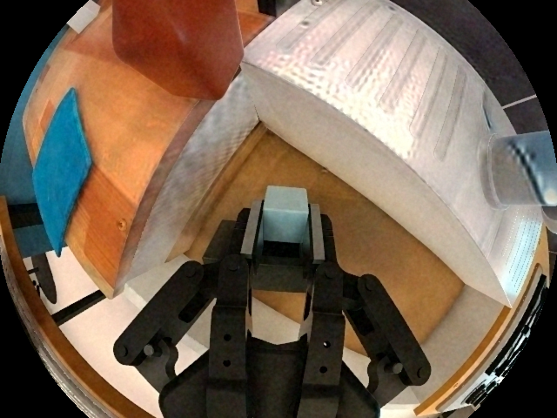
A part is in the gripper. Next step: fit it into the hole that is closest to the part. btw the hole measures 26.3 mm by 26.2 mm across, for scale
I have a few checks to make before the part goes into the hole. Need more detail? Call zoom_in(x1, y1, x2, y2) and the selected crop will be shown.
zoom_in(220, 160, 340, 280)
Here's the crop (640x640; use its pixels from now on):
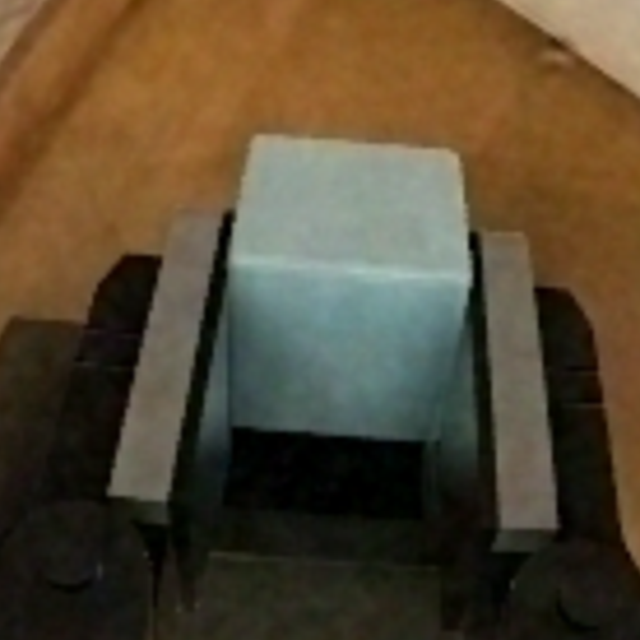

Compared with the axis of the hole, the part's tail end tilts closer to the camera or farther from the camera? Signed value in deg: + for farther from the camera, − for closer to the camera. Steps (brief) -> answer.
Leading end at (336, 365)
20 mm back along its center line: (350, 229)
If it were straight, that would be at (346, 217)
The difference has a component of 11.0 px closer to the camera
At about 4.47 px/mm, that's 11.0 / 4.47 = 2.5 mm
Its tail end leans asin(2.5 / 20) = 7° that way, so its leading end points farther from the camera
=> -7

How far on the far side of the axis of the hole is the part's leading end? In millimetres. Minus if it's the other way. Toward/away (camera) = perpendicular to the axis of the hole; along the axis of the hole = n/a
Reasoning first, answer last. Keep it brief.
Leading end at (336, 365), hole at (326, 436)
Gap along the axis ≈ 7.4 mm
Pushed straight in, it lands at (333, 413)
Its miss has a component of 24.0 px farther from the camera
Scale that way ≈ 5.27 px/mm
Offset = 24.0 / 5.27 = 4.6 mm
=> 4.6

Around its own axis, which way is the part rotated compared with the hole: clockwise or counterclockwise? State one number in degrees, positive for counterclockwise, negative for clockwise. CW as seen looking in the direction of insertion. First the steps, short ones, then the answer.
Across its leading end, its midline runs from (236, 356) to (436, 372)
Matched to the hole, that would run from (236, 356) to (436, 373)
So it's rolled about 0°
=> 0
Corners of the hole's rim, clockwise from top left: (231, 364), (432, 377), (439, 520), (201, 504)
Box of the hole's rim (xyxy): [201, 364, 439, 520]
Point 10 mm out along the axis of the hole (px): (330, 370)
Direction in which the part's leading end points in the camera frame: [-0.06, 0.79, 0.61]
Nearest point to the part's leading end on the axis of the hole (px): (329, 388)
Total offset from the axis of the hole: 4.6 mm
